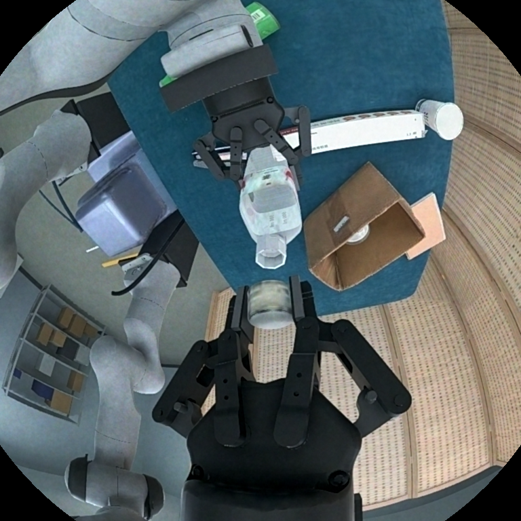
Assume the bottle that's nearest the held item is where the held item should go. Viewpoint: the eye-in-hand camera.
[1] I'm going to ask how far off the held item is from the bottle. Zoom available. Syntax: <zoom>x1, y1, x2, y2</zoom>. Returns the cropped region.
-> <zoom>190, 210, 350, 370</zoom>
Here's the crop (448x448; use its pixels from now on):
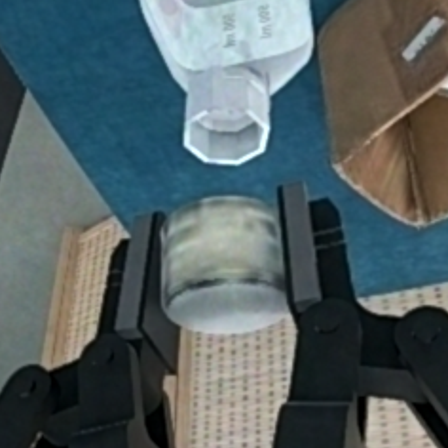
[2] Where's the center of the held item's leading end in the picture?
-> (225, 233)
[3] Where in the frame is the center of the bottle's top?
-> (225, 136)
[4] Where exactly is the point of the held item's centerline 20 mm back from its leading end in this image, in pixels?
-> (229, 305)
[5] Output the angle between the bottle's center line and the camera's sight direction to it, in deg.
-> 47°
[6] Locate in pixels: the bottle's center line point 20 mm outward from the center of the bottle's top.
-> (226, 189)
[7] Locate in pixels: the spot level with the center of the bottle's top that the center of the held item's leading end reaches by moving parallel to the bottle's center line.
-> (225, 121)
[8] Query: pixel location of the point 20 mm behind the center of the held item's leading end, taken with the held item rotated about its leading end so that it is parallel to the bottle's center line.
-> (225, 304)
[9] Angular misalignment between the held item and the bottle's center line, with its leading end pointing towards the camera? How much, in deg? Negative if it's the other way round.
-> 2
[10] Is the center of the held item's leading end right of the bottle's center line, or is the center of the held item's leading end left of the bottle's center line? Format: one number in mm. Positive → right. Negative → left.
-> -0.2
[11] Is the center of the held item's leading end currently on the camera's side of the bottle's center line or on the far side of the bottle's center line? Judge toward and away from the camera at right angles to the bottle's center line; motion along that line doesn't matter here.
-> camera's side
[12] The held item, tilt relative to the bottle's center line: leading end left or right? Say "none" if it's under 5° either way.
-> none
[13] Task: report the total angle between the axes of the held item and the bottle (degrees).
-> 3°
